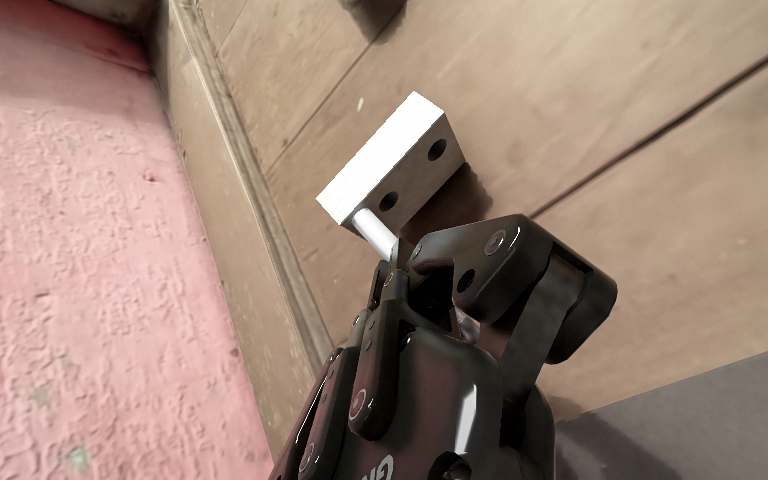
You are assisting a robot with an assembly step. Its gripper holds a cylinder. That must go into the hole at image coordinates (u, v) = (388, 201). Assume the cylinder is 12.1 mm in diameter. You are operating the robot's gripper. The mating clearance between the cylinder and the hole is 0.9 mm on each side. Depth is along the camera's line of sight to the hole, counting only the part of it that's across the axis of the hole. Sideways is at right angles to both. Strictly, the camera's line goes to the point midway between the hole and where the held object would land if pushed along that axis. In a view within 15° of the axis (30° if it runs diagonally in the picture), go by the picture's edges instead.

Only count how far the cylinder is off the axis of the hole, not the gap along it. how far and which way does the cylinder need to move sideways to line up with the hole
16.8 mm right
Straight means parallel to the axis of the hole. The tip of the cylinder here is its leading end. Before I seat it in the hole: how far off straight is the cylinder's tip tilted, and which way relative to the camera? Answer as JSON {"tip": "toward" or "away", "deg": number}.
{"tip": "toward", "deg": 6}
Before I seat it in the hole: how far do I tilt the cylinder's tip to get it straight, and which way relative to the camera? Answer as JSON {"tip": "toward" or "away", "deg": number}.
{"tip": "away", "deg": 6}
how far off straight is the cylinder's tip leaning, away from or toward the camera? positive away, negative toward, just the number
-6°
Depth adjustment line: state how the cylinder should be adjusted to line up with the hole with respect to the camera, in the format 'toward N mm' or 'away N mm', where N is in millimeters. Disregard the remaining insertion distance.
away 10.6 mm
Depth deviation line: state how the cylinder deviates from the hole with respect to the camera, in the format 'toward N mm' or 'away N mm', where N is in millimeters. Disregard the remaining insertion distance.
toward 10.6 mm
